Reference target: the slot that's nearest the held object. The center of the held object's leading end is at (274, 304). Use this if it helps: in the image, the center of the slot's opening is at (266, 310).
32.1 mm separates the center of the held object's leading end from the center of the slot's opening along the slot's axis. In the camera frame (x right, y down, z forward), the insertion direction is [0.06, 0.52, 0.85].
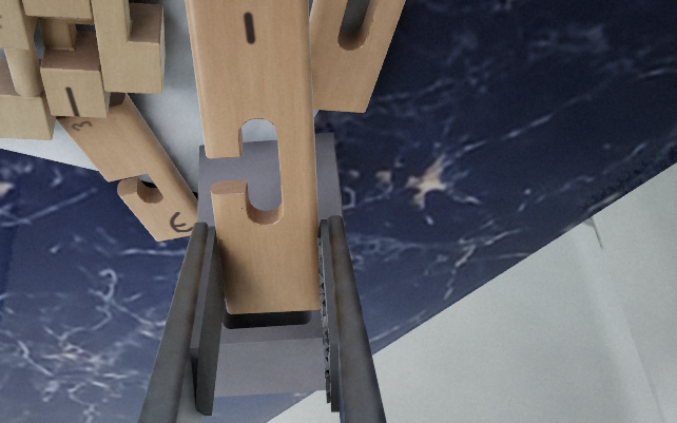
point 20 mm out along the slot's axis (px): (262, 283)
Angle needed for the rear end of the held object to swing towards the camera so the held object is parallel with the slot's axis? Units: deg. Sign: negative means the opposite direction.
27.6
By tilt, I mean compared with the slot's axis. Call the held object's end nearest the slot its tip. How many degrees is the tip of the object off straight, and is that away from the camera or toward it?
27.6°, toward the camera
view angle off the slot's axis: 27.1°
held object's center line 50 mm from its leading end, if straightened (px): (260, 209)
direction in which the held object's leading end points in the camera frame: [0.07, 0.86, 0.51]
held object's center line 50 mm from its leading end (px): (260, 150)
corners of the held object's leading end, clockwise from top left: (228, 298), (321, 293), (322, 310), (225, 315)
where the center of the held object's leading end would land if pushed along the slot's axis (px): (280, 347)
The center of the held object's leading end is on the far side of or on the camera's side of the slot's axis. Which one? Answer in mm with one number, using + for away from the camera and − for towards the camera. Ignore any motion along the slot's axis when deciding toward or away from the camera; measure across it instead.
-15
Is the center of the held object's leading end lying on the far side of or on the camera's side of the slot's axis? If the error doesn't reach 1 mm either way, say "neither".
camera's side
